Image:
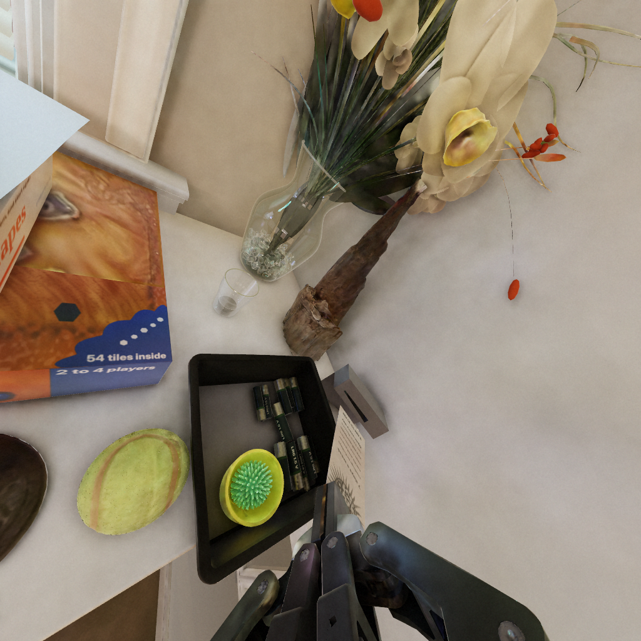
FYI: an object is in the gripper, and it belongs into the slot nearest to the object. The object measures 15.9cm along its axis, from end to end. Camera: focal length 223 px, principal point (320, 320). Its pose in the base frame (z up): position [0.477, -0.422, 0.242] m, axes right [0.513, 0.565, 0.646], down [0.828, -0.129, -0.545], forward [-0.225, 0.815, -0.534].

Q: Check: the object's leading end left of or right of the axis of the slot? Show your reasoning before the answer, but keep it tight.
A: Leading end at (352, 422), slot at (356, 405)
Gap along the axis ≈ 32.0 mm
Pushed straight in, it lands at (351, 407)
Its miss has a component of 4.8 px left
Scale that way ≈ 0.72 px/mm
Offset = 4.8 / 0.72 = 6.7 mm
Answer: Left
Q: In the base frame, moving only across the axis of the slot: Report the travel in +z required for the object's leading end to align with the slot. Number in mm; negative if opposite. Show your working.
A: Move right ≈ 6.6 mm, along [0.47, 0.47, 0.75]
Move away from the camera ≈ -1.5 mm, along [0.81, 0.12, -0.58]
z: 6.6 × 0.75 + -1.5 × -0.58 = 5.8 mm
Answer: 5.8
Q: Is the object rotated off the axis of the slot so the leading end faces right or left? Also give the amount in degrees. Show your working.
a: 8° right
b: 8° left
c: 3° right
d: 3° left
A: Leading end at (352, 422)
50 mm back along its center line: (351, 443)
If it were straight, that would be at (354, 454)
The difference has a component of 2.5 px left
At about 0.96 px/mm, that's 2.5 / 0.96 = 2.6 mm
Its tail end leans asin(2.6 / 50) = 3° that way, so its leading end points right
Answer: c
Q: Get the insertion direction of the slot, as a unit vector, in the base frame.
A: [-0.36, 0.87, -0.33]
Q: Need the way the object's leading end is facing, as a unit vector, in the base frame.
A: [-0.12, 0.90, -0.42]
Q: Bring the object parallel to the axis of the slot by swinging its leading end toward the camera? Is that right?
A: Yes
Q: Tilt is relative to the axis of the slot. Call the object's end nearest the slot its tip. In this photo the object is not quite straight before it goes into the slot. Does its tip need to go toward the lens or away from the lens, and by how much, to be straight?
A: Toward the lens, 15°
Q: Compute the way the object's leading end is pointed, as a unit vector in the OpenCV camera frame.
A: [0.17, 0.01, 0.99]
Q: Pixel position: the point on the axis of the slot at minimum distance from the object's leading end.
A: (357, 421)
